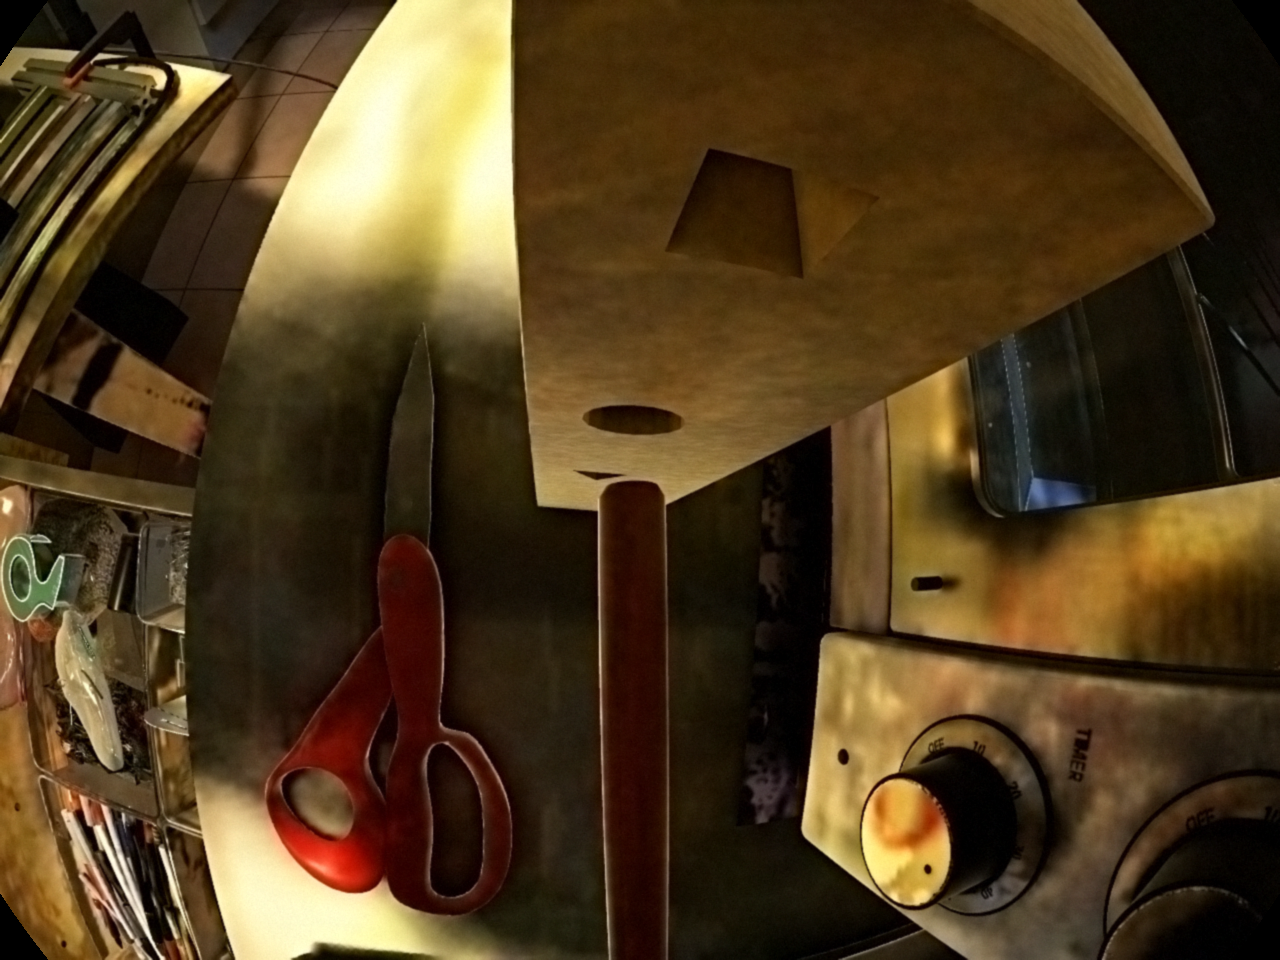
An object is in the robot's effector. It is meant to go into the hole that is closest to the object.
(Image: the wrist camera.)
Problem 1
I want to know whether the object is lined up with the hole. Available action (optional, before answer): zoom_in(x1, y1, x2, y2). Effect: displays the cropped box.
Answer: zoom_in(450, 370, 840, 760)
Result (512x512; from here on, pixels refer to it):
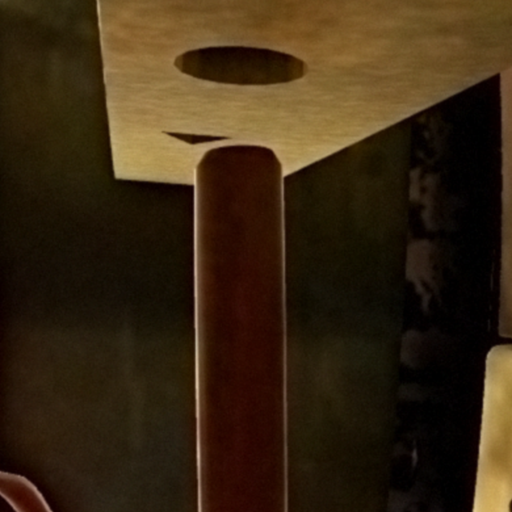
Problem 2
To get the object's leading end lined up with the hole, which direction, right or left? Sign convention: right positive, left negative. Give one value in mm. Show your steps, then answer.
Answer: Leading end at (239, 151), hole at (241, 67)
Gap along the axis ≈ 6.1 mm
Pushed straight in, it lands at (242, 92)
Its miss has a component of 2.8 px right
Scale that way ≈ 10.44 px/mm
Offset = 2.8 / 10.44 = 0.3 mm
=> -0.3
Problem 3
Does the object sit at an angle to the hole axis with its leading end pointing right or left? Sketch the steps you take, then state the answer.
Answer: Leading end at (239, 151)
30 mm back along its center line: (242, 449)
If it were straight, that would be at (222, 447)
The difference has a component of 19.7 px right
At about 10.06 px/mm, that's 19.7 / 10.06 = 2.0 mm
Its tail end leans asin(2.0 / 30) = 4° that way, so its leading end points left
=> left
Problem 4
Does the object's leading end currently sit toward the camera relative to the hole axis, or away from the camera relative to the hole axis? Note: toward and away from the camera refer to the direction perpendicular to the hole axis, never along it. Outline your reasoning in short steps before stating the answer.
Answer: Leading end at (239, 151), hole at (241, 67)
Gap along the axis ≈ 6.1 mm
Pushed straight in, it lands at (242, 92)
Its miss has a component of 24.6 px away from the camera
Scale that way ≈ 2.67 px/mm
Offset = 24.6 / 2.67 = 9.2 mm
=> away
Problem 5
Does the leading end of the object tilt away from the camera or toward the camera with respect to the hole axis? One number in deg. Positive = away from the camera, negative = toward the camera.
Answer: 1
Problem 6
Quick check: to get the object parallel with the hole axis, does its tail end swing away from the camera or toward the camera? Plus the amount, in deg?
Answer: away, 1°
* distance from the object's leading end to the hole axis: 9.2 mm
